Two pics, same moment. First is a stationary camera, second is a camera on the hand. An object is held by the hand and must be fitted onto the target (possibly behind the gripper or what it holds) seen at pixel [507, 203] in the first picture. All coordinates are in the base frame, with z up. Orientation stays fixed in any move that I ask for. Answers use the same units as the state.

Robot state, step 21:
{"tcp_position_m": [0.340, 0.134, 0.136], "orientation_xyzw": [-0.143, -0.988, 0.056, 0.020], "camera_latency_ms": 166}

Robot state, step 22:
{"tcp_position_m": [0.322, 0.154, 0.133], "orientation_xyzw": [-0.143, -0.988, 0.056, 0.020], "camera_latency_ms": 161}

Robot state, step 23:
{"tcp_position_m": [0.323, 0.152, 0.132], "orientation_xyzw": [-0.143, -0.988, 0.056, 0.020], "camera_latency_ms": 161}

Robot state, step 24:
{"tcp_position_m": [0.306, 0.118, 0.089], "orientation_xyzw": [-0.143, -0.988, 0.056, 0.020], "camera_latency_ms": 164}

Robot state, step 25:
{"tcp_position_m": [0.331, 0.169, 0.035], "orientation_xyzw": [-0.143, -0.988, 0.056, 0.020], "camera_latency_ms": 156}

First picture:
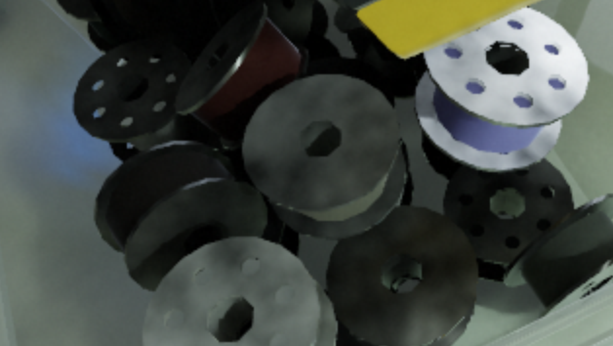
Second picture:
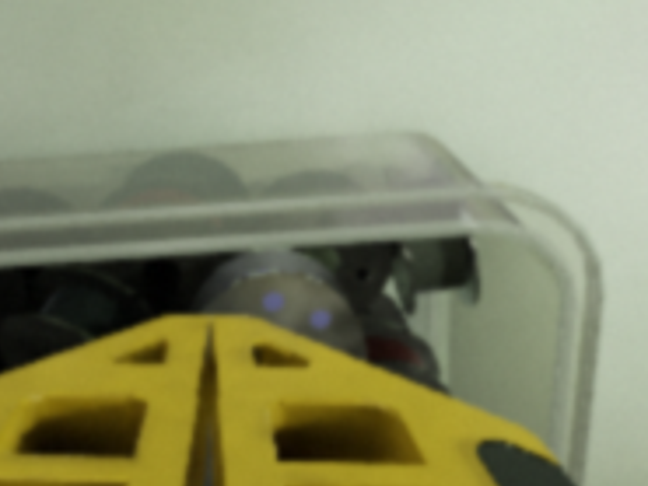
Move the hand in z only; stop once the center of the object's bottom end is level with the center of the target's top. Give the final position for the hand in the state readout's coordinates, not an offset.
[0.331, 0.169, 0.021]

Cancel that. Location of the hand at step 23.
[0.323, 0.152, 0.132]

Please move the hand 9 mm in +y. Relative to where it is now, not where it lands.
[0.000, 0.009, 0.000]
